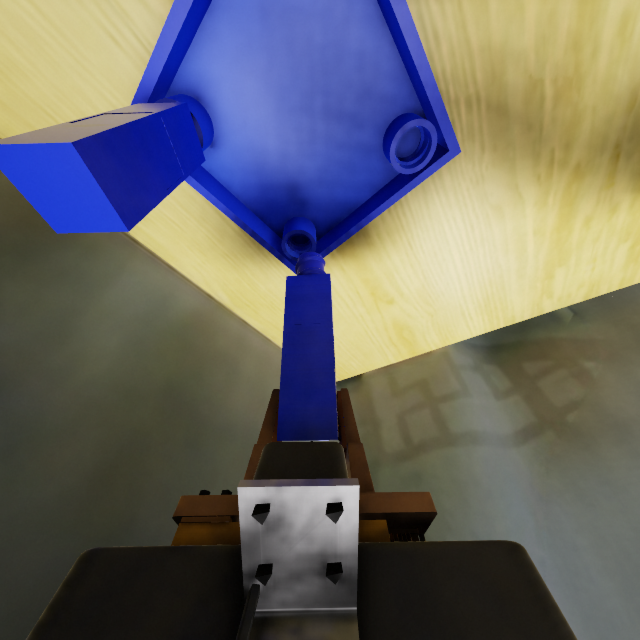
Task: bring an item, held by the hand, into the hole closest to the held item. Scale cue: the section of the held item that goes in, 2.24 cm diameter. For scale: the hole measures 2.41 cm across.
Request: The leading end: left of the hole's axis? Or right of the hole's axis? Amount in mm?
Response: 10.4 mm right
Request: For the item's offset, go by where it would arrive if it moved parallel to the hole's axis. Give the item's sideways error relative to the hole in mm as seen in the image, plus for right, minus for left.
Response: +10.4 mm
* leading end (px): [310, 260]
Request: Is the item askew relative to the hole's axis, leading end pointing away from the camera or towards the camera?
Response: towards
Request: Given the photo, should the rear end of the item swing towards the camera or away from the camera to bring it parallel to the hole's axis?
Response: towards
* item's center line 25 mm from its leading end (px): [310, 287]
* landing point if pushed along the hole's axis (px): [311, 235]
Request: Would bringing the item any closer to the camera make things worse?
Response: Yes
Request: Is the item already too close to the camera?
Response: Yes
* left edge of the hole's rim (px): [285, 245]
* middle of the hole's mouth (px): [298, 246]
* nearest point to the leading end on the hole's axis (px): [297, 272]
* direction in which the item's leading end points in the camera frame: [-0.02, -0.89, 0.46]
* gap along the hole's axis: 39.1 mm
